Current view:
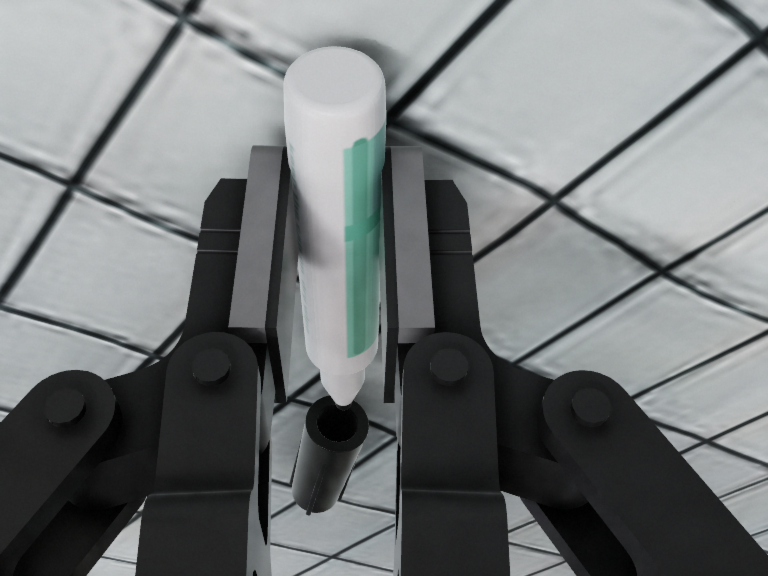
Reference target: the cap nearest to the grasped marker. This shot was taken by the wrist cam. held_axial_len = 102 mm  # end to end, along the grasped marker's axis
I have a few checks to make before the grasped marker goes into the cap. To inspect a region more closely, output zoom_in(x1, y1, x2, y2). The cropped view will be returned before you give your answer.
zoom_in(290, 350, 420, 480)
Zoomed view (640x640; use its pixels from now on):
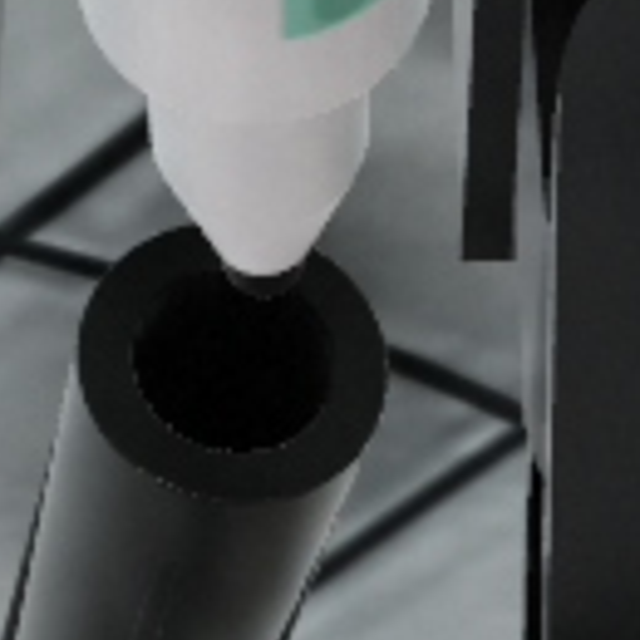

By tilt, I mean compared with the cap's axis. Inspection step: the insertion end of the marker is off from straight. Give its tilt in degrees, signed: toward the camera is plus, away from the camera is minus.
-4°

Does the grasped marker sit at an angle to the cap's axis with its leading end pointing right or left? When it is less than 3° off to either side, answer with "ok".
Right

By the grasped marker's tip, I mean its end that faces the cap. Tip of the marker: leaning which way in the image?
Right

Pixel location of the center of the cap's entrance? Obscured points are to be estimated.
(234, 357)

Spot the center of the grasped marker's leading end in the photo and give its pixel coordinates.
(264, 260)

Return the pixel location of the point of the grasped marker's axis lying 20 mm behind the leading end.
(258, 55)

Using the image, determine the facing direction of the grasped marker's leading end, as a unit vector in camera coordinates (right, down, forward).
[-0.02, 0.56, 0.82]

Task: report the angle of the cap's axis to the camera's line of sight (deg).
29°

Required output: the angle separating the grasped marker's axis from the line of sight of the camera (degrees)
27°

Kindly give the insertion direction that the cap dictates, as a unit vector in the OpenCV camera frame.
[-0.19, 0.58, 0.79]

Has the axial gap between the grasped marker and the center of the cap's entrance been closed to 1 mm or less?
No

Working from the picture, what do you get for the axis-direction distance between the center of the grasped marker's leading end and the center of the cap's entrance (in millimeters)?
9.9 mm

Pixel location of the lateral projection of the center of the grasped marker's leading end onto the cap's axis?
(265, 262)

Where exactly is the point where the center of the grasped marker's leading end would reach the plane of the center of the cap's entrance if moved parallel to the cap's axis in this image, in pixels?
(233, 355)

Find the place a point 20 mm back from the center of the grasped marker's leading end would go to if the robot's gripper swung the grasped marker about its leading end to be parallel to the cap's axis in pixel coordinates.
(333, 46)
